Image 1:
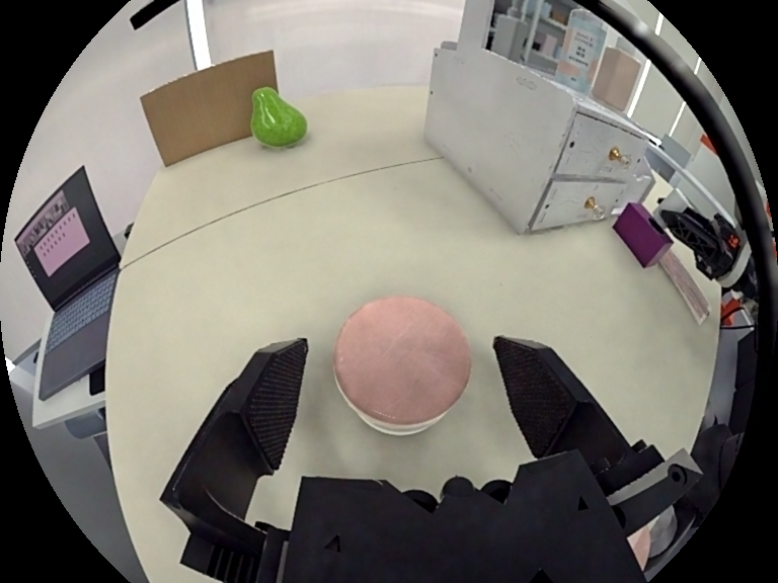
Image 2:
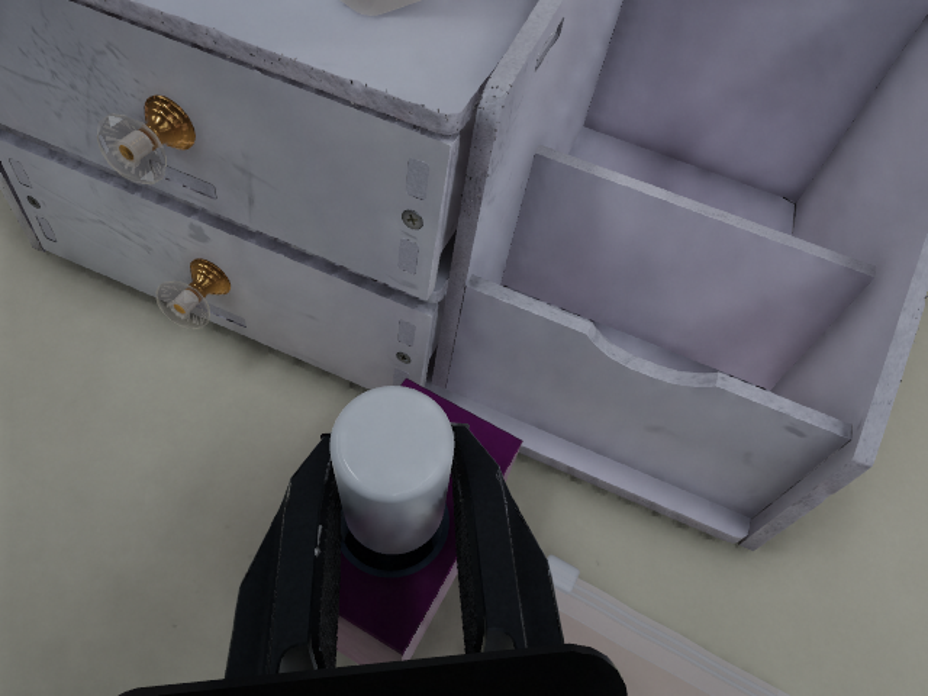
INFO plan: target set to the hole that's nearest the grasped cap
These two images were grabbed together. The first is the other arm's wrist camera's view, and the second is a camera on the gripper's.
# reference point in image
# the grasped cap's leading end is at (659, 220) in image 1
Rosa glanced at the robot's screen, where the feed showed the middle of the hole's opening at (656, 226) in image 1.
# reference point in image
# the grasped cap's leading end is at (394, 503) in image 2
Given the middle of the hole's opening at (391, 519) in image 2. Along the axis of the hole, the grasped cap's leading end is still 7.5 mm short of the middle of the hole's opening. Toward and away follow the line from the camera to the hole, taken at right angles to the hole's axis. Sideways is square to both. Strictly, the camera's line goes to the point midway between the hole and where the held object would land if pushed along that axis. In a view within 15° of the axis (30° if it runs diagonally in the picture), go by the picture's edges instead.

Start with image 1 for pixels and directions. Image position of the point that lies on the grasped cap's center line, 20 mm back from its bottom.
(670, 209)

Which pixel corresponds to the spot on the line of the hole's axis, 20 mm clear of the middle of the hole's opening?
(665, 212)

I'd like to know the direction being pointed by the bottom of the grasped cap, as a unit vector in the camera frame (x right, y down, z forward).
[-0.09, 0.47, 0.88]

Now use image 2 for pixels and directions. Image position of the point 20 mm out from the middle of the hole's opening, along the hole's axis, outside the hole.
(395, 485)

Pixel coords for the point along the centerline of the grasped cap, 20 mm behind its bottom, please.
(393, 477)

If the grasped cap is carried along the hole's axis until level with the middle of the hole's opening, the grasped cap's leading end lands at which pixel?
(393, 515)

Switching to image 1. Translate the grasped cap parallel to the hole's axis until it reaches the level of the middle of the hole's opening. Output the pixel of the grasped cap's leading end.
(655, 225)

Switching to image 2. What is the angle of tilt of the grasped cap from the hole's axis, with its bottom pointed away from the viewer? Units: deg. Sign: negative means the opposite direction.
7.2

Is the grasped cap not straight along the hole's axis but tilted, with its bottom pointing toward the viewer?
no

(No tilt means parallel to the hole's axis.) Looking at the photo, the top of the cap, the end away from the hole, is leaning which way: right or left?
left

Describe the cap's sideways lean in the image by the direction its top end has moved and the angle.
Left, 2.3°

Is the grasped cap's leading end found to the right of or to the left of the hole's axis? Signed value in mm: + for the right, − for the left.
0.2
